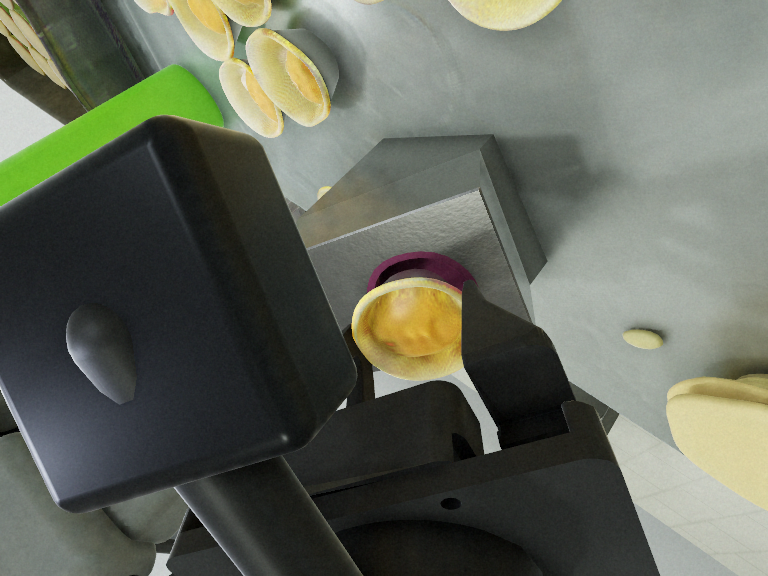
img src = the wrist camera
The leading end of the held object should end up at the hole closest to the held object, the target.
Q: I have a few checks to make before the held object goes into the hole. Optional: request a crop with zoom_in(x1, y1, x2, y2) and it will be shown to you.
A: zoom_in(290, 180, 510, 400)
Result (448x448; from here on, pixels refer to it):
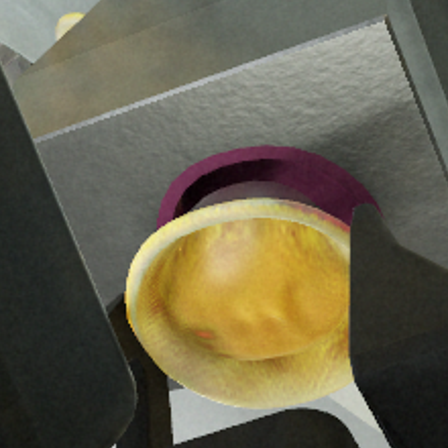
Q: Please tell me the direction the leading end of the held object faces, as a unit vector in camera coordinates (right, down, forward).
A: [0.04, -0.57, 0.82]
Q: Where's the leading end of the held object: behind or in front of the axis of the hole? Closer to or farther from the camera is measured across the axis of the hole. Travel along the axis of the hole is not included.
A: in front
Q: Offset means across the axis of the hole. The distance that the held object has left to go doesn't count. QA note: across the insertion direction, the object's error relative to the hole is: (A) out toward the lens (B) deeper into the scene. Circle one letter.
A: A
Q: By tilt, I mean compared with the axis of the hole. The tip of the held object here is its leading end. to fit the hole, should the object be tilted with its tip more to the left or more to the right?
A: right
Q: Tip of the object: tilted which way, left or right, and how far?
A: 6° to the left
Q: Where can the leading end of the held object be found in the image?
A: (256, 241)
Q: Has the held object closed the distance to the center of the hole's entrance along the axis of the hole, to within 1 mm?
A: no
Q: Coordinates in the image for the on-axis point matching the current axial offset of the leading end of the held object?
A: (267, 264)
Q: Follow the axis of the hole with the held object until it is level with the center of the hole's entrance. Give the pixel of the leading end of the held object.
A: (259, 222)
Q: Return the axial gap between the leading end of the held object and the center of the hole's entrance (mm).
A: 6.8 mm
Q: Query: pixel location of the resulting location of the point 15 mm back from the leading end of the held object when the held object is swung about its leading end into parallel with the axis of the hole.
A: (248, 287)
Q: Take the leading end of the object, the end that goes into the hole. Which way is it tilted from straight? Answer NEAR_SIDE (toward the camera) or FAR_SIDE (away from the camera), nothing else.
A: FAR_SIDE
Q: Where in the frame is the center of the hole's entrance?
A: (270, 245)
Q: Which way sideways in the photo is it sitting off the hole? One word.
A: left
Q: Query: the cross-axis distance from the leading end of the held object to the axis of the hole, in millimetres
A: 6.6 mm
